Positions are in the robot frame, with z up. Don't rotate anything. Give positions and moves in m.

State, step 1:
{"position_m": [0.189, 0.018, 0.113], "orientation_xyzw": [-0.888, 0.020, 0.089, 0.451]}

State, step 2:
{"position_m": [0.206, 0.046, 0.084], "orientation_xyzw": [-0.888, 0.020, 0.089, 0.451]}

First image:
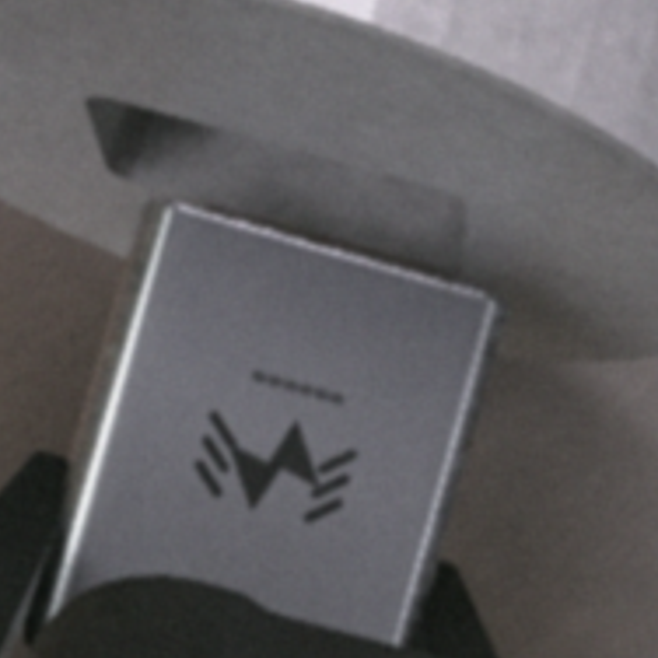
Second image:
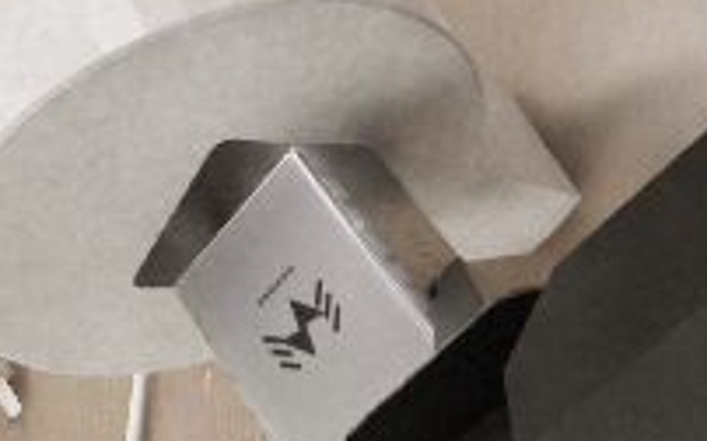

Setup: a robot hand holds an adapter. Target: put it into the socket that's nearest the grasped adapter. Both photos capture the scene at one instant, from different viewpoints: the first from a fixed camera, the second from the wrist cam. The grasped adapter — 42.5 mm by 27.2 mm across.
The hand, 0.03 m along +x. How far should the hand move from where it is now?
[0.030, 0.000, 0.000]
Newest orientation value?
[-0.888, 0.020, 0.089, 0.451]
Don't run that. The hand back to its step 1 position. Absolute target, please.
[0.189, 0.018, 0.113]
